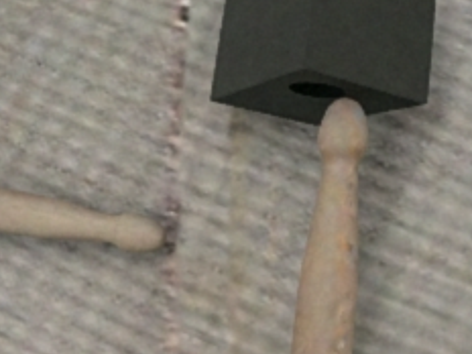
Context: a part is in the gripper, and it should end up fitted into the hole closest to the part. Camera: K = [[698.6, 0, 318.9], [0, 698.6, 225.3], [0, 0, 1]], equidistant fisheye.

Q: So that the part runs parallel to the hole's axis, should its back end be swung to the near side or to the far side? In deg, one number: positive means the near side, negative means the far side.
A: -6.8
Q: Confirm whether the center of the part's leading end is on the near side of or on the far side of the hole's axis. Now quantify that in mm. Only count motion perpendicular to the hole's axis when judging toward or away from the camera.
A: Unclear from this view: probably between 9.0 mm to the near side and 1.0 mm to the far side. I'd look again from closer, or from another side.
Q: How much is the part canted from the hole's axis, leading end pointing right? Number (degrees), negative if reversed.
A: -0.6
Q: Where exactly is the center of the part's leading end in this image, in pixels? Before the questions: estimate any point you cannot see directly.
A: x=347, y=100
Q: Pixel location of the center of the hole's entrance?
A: x=317, y=90
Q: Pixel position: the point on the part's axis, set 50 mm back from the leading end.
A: x=328, y=282
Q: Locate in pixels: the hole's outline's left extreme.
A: x=288, y=87
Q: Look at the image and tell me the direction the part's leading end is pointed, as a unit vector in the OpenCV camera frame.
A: [0.10, -0.98, 0.18]
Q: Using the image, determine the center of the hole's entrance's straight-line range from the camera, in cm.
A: 19.5 cm
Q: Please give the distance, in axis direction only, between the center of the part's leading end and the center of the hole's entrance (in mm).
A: 2.4 mm
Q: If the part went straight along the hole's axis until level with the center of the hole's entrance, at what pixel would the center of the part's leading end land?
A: x=348, y=91
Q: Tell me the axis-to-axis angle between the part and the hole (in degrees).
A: 6.8 deg
